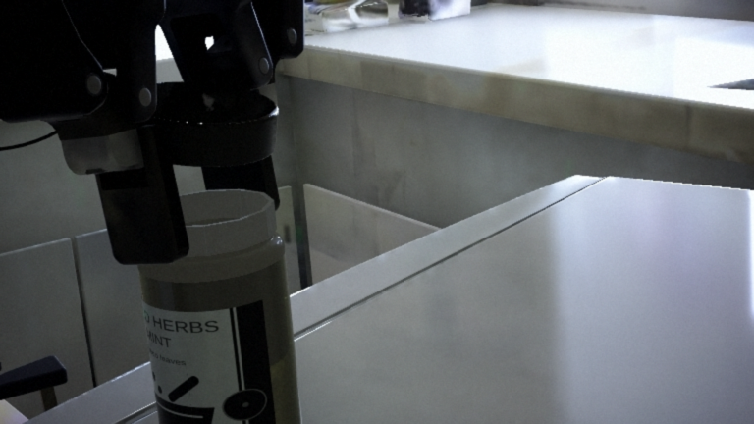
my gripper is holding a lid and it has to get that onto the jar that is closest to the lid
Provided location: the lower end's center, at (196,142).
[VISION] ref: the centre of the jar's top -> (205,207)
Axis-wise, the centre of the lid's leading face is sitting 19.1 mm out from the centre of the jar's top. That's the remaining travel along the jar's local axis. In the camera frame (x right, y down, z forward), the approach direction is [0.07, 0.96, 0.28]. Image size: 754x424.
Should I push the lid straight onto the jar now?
Not yet. Tilt the lid's tail end 9° left and 6° to the far side, pivoting on its lower end. Then push it straight on.

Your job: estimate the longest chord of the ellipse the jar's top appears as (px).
136

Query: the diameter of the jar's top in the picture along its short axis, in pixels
35

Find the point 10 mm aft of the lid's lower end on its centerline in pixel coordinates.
(198,107)

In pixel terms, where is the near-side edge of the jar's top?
(208,225)

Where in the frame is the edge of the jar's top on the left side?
(137,215)

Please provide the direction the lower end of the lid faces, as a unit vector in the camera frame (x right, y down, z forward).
[-0.10, 0.94, 0.34]

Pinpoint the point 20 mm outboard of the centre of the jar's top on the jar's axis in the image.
(197,138)

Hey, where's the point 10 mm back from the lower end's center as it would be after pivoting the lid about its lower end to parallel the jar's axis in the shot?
(192,107)

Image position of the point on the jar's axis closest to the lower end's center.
(198,141)

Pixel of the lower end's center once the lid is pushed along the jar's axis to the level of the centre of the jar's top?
(204,207)
